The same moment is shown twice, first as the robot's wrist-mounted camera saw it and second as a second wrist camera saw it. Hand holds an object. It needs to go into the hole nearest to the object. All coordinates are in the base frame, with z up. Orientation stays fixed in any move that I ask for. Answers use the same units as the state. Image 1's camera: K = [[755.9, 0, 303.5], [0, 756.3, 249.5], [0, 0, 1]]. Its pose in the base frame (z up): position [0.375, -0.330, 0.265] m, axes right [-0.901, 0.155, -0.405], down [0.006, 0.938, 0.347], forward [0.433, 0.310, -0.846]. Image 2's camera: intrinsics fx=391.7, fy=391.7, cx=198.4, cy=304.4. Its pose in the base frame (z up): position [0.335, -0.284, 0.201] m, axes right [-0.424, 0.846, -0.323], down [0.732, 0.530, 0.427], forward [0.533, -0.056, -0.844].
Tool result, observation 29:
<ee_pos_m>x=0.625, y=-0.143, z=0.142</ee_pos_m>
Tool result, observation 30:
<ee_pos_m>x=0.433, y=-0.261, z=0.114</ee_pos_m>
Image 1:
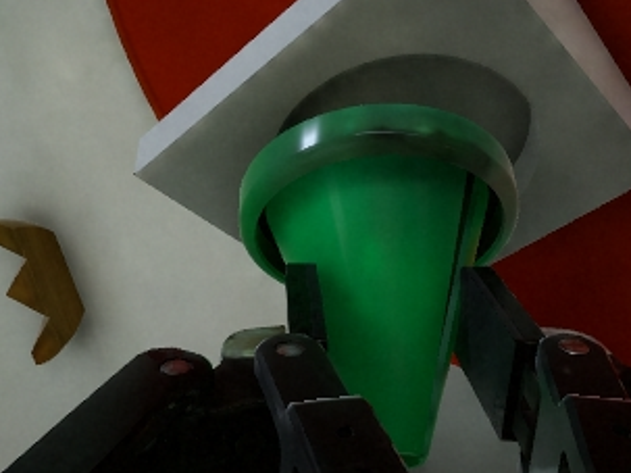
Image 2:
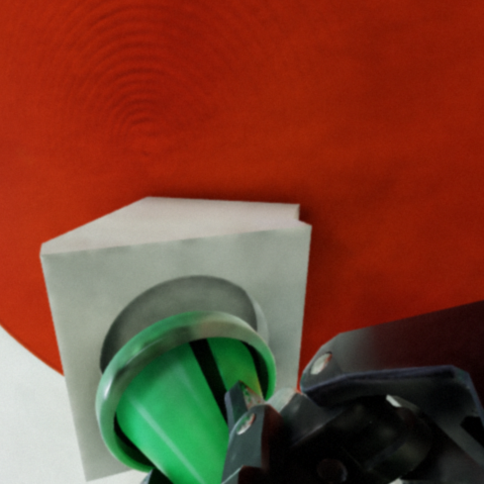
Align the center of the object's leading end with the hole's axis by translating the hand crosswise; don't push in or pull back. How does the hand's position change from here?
x=-0.008, y=-0.001, z=-0.003
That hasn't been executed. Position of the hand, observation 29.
x=0.625, y=-0.143, z=0.142
